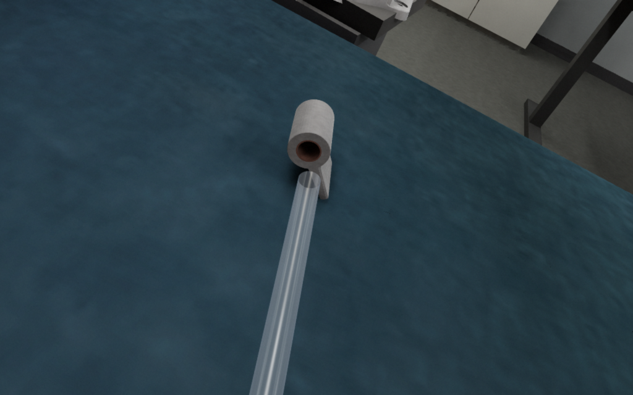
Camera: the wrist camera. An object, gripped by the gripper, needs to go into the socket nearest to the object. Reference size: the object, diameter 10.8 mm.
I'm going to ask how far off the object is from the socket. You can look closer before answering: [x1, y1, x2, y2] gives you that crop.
[250, 120, 370, 240]
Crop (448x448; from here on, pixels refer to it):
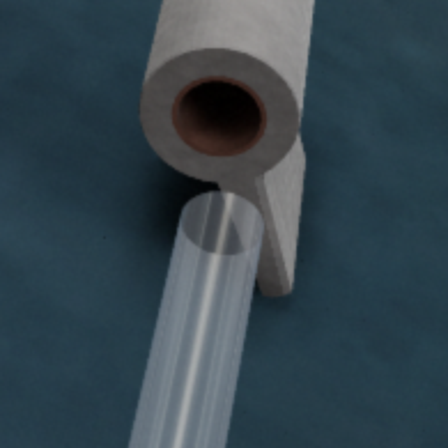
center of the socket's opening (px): (219, 117)
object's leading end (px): (222, 223)
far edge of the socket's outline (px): (213, 151)
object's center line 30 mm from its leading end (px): (188, 390)
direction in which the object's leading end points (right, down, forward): [0.12, -0.68, 0.72]
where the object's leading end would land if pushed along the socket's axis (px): (235, 137)
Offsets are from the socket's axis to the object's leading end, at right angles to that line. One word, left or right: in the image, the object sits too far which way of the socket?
right
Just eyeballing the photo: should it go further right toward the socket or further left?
It should go further left.
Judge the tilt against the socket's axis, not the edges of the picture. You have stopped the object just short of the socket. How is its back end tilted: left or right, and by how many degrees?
Left, 2°
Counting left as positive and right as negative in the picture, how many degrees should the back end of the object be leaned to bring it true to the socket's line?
-2°
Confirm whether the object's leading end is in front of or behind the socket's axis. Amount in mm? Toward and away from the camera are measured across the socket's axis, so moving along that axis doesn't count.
behind, 2.9 mm
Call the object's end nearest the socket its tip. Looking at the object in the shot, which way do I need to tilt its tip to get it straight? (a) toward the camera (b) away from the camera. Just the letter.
b
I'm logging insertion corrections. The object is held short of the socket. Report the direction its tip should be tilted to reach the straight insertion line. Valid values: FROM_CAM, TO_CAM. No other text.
FROM_CAM
